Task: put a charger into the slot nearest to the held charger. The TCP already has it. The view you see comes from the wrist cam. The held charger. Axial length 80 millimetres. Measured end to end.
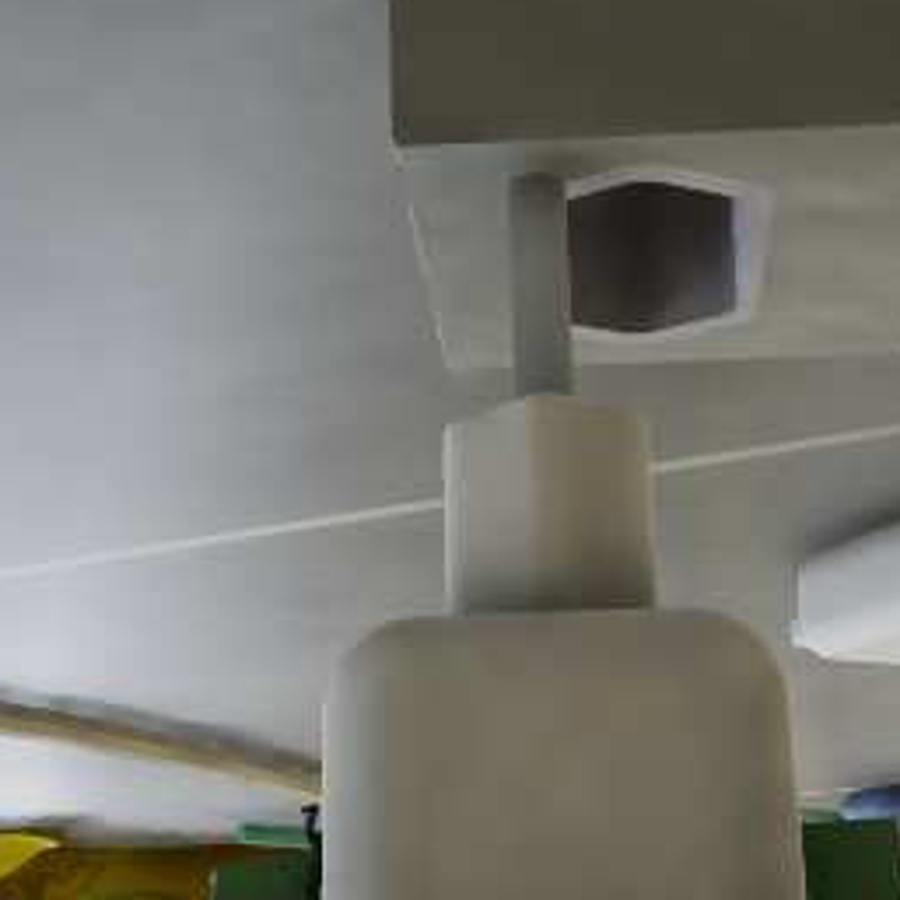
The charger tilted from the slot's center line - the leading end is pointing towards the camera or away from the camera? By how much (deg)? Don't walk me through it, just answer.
away, 6°

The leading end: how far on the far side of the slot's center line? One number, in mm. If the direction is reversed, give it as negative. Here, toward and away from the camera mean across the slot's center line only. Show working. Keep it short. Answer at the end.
Leading end at x=539, y=243, slot at x=640, y=264
Gap along the axis ≈ 1.8 mm
Pushed straight in, it lands at x=538, y=220
Its miss has a component of 48.2 px towards the camera
Scale that way ≈ 4.68 px/mm
Offset = 48.2 / 4.68 = 10.3 mm
So: -10.3

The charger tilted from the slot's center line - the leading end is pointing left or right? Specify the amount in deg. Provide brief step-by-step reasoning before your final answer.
Leading end at x=539, y=243
30 mm back along its center line: x=555, y=659
If it were straight, that would be at x=554, y=669
The difference has a component of 1.7 px right
At about 15.24 px/mm, that's 1.7 / 15.24 = 0.1 mm
Its rear end leans asin(0.1 / 30) = 0° that way
So: 0°
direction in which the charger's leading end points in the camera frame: [-0.02, -0.89, 0.45]
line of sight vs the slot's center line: 71°
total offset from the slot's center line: 12.6 mm
